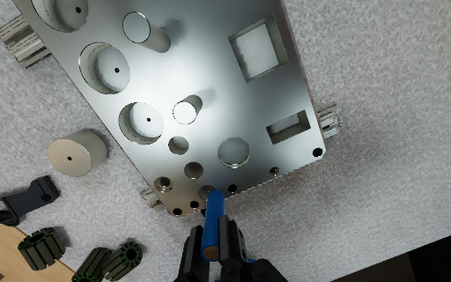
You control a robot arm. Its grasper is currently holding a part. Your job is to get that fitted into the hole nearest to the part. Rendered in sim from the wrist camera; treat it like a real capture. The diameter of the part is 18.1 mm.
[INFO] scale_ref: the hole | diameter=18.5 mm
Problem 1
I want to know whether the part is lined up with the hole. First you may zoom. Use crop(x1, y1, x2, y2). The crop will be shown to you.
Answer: crop(160, 150, 260, 250)
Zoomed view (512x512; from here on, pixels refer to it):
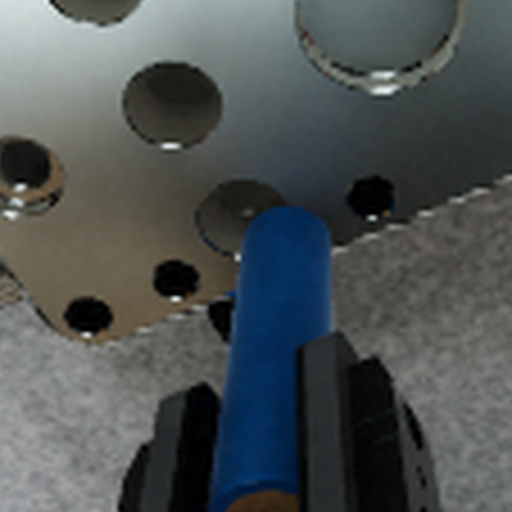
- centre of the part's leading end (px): [287, 241]
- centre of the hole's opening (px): [243, 219]
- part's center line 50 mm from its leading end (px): [275, 445]
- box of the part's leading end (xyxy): [243, 204, 331, 277]
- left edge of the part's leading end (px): [242, 238]
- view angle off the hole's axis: 36 deg
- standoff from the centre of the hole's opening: 2.1 mm
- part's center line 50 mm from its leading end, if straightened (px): [279, 446]
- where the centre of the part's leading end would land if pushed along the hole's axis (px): [287, 235]
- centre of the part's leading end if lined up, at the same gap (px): [242, 225]
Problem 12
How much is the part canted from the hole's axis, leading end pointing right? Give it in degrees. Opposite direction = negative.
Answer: 1
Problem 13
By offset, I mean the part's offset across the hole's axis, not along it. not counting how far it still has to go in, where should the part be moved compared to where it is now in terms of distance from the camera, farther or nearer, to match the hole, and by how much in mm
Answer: nearer, 3.3 mm
